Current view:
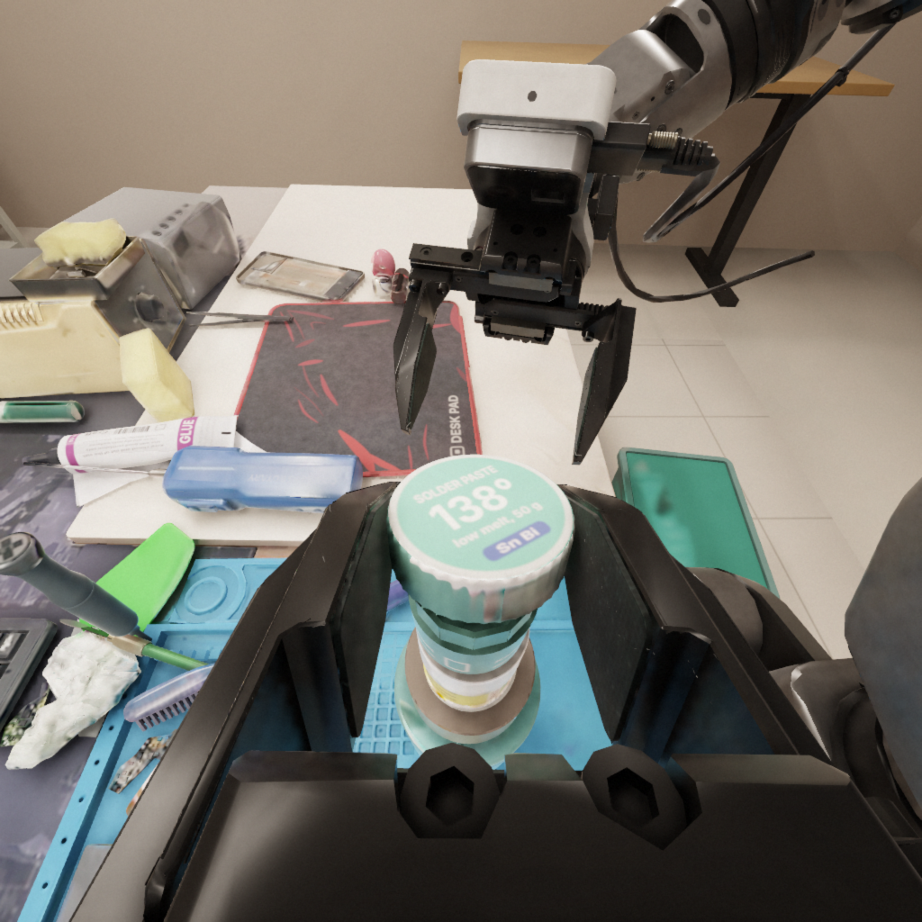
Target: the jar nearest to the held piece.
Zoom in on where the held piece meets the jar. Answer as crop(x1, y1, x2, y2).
crop(350, 430, 620, 700)
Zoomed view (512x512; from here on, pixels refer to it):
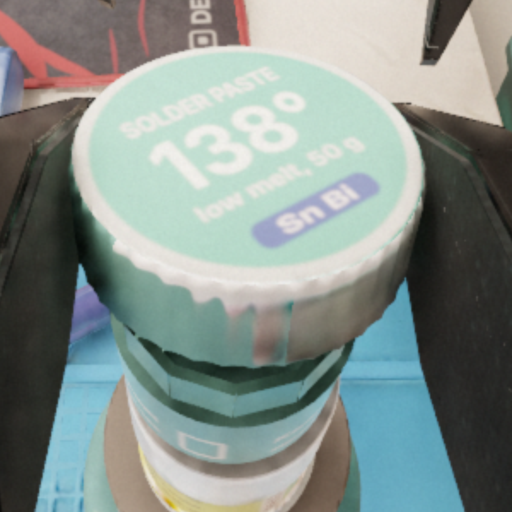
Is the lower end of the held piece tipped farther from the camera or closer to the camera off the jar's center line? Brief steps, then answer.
Lower end at [241, 222]
10 mm back along its center line: [246, 158]
If it were straight, that would be at [246, 177]
The difference has a component of 21.0 px farther from the camera
At about 8.05 px/mm, that's 21.0 / 8.05 = 2.6 mm
Its top leans asin(2.6 / 10) = 15° that way, so its lower end points closer to the camera
Answer: closer
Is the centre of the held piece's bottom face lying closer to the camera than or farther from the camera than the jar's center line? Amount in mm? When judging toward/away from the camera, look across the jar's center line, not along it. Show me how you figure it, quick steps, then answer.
Lower end at [241, 222], jar at [237, 267]
Gap along the axis ≈ 15.3 mm
Pushed straight on, it lands at [235, 279]
Its miss has a component of 12.0 px closer to the camera
Scale that way ≈ 7.23 px/mm
Offset = 12.0 / 7.23 = 1.7 mm
Answer: 1.7 mm closer
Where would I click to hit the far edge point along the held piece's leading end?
[253, 118]
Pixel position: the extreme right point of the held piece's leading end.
[408, 240]
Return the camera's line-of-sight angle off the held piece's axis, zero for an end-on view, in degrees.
43
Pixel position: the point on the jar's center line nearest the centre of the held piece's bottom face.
[243, 210]
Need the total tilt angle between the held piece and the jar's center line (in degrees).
15
